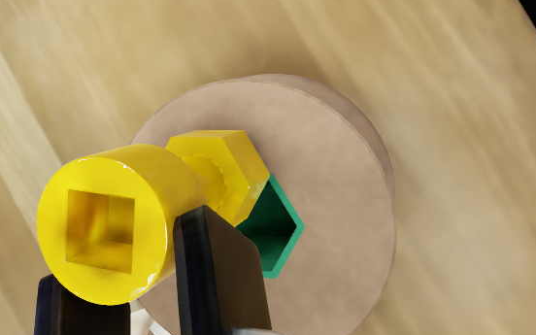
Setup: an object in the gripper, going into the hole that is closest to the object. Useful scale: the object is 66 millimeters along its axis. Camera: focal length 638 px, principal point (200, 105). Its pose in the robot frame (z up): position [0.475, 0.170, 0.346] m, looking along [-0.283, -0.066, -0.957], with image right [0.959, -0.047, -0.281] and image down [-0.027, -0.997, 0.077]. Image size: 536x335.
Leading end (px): (221, 173)
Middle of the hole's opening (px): (244, 225)
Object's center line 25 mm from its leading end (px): (186, 190)
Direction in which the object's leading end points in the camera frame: [0.38, -0.07, 0.92]
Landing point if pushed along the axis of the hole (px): (223, 172)
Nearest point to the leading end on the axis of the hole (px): (242, 227)
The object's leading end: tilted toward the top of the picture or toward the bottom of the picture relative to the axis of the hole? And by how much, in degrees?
0°
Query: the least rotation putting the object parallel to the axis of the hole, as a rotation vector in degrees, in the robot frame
[1, 6, 0]
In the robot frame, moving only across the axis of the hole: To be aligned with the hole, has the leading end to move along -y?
Yes
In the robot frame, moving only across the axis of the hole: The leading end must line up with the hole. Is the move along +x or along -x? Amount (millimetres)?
5 mm +x
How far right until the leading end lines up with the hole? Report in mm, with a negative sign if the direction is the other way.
6
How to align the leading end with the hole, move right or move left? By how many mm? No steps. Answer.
6 mm right
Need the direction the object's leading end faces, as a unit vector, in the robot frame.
[0.10, -0.01, -0.99]
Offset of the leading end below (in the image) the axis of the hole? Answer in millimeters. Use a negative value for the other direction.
-15
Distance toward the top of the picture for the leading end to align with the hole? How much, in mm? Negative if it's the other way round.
-15
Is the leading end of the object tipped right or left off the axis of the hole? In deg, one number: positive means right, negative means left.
6
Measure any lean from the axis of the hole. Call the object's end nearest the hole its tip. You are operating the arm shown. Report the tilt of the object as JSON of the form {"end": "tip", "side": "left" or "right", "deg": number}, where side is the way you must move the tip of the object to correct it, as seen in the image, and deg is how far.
{"end": "tip", "side": "left", "deg": 6}
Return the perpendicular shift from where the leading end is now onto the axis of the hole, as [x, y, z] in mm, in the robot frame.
[5.3, -15.2, 0.0]
